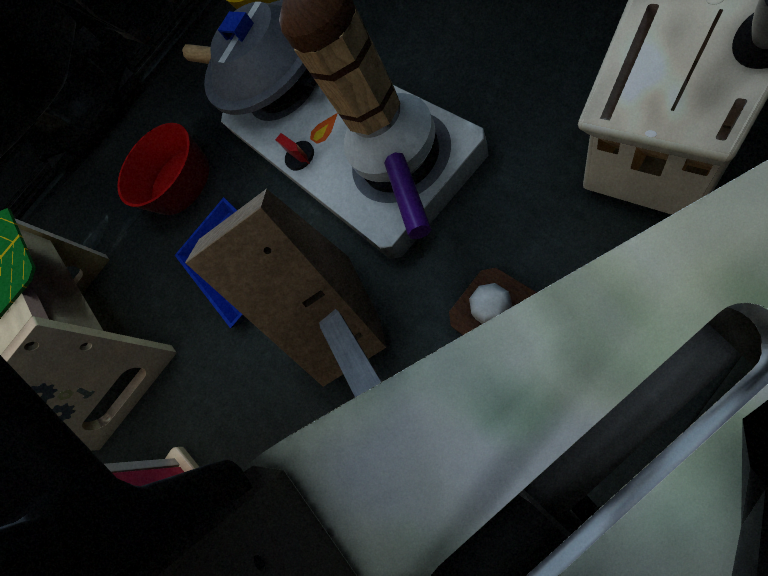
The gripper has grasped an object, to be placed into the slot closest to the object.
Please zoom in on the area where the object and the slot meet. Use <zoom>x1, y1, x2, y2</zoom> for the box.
<zoom>270, 220, 450, 400</zoom>
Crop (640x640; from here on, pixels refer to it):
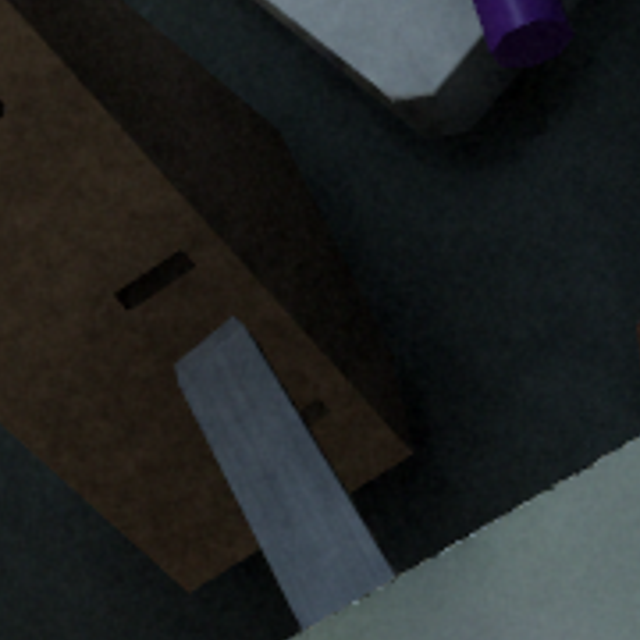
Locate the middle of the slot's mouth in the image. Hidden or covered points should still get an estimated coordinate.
(154,280)
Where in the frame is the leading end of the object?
(205,341)
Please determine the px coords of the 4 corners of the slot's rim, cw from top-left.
(112,295), (181,249), (197,266), (128,311)
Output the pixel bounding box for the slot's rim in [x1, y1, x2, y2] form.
[112, 249, 197, 311]
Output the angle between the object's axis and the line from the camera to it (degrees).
36.3°
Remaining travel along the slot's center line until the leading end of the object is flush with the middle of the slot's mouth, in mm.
40 mm
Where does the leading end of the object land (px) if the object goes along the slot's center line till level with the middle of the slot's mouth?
(197,220)
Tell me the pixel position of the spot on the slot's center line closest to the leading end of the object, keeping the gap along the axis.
(156,407)
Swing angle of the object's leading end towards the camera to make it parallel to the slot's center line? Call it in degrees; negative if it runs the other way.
1.0
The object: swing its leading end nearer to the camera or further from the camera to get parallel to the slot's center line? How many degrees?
Nearer, 1.0°
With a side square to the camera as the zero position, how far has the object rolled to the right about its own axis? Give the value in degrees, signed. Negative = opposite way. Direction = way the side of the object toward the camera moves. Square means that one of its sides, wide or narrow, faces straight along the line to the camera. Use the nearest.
-13.8
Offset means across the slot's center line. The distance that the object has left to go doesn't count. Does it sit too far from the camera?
No.
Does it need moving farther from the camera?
Yes.
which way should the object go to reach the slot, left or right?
left
